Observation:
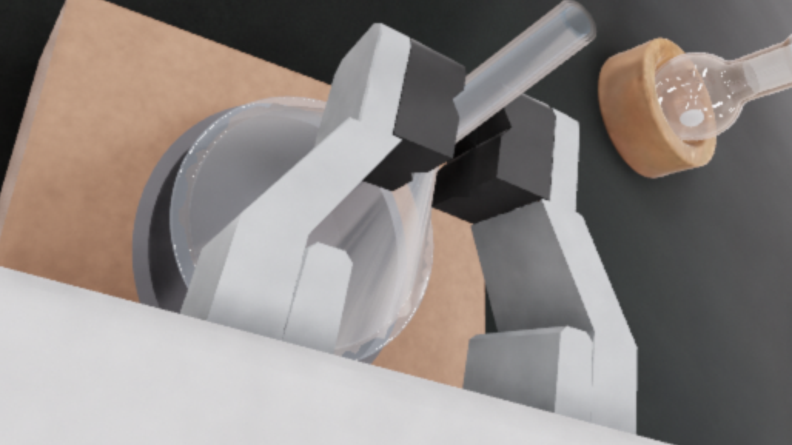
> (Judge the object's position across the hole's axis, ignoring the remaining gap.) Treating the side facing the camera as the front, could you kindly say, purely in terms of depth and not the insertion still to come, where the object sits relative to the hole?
In front of it

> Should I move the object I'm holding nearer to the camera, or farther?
I should move it farther.

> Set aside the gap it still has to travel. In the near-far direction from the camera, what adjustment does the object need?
Move it farther from the camera.

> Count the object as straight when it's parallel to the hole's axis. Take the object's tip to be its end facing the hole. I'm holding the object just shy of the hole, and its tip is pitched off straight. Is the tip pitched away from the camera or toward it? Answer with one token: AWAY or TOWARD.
AWAY

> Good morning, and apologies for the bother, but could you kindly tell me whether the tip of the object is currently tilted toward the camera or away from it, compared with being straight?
Away

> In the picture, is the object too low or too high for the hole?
It's too high in the picture.

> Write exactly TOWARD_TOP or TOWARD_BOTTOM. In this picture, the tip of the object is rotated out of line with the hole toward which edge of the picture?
TOWARD_BOTTOM

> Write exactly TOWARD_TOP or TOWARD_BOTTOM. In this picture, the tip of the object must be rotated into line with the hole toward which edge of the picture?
TOWARD_TOP
